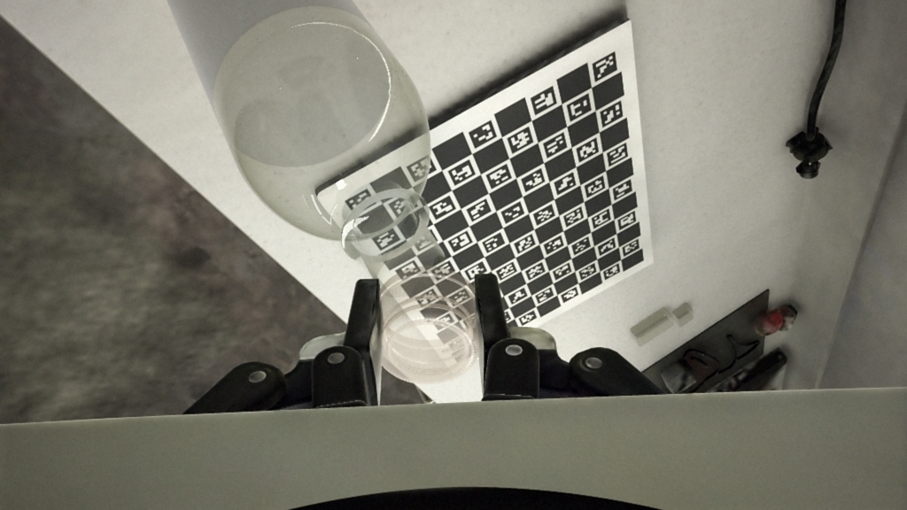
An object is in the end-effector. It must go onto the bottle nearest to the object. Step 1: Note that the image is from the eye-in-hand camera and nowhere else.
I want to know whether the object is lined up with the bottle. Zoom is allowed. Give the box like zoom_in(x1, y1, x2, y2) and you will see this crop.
zoom_in(320, 180, 550, 410)
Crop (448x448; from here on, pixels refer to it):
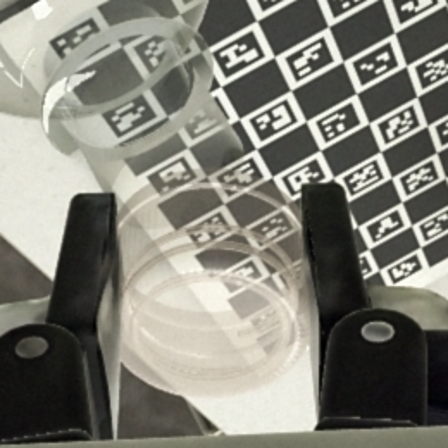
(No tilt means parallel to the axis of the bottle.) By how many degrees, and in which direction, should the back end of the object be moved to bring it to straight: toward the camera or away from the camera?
17°, away from the camera
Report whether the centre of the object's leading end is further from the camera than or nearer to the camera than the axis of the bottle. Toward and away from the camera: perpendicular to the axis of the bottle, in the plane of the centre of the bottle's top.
Further
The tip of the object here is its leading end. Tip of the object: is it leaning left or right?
Right.
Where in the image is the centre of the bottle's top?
[133, 101]
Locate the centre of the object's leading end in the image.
[209, 243]
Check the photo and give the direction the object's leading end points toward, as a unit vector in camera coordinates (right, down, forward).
[-0.04, -0.63, 0.77]
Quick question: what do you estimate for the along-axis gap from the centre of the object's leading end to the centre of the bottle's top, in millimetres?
30.4 mm
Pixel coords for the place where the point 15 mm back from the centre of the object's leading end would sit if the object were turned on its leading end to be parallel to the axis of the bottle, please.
[251, 315]
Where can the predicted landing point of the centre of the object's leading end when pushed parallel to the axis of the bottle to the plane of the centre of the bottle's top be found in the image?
[135, 114]
